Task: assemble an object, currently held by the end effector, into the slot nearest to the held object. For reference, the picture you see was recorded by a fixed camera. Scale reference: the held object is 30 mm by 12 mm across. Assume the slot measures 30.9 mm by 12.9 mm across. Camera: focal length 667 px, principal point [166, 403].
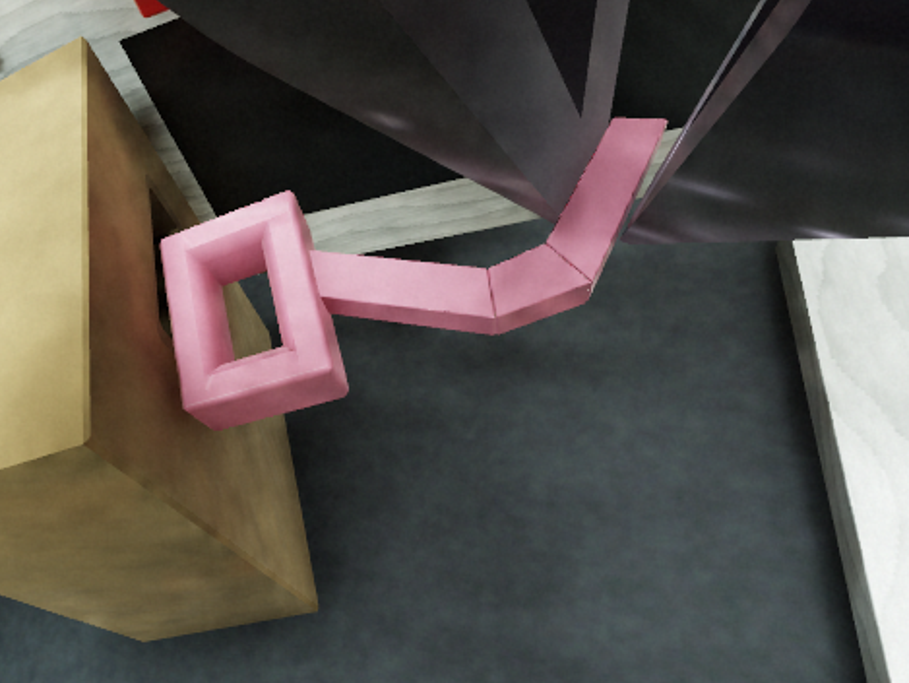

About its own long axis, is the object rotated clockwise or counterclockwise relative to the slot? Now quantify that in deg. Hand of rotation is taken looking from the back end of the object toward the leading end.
counterclockwise, 9 degrees

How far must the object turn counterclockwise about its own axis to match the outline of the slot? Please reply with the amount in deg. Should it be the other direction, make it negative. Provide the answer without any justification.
-9

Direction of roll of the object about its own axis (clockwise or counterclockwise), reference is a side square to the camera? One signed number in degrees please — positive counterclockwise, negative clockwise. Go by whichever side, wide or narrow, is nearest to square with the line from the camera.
-29

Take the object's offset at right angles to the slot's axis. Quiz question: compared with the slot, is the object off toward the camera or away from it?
Toward it

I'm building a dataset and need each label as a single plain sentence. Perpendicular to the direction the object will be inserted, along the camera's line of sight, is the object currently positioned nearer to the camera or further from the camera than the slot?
It is positioned nearer to the camera.

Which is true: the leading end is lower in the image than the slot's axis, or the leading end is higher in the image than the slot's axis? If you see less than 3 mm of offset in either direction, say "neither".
lower

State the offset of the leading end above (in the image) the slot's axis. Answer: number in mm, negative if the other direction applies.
-10

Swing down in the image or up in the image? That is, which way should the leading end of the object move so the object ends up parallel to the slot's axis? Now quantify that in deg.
down, 1 degree

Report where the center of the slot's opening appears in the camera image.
[171, 272]

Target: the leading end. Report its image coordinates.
[184, 335]

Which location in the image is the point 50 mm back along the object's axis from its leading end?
[531, 221]

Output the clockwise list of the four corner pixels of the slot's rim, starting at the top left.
[148, 184], [180, 231], [194, 366], [159, 325]

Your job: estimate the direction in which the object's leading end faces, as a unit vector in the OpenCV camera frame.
[-0.90, 0.26, 0.35]

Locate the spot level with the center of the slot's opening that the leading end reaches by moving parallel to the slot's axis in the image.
[174, 338]

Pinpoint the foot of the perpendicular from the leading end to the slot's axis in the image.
[180, 269]

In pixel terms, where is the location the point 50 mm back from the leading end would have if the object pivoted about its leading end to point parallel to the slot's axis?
[528, 215]
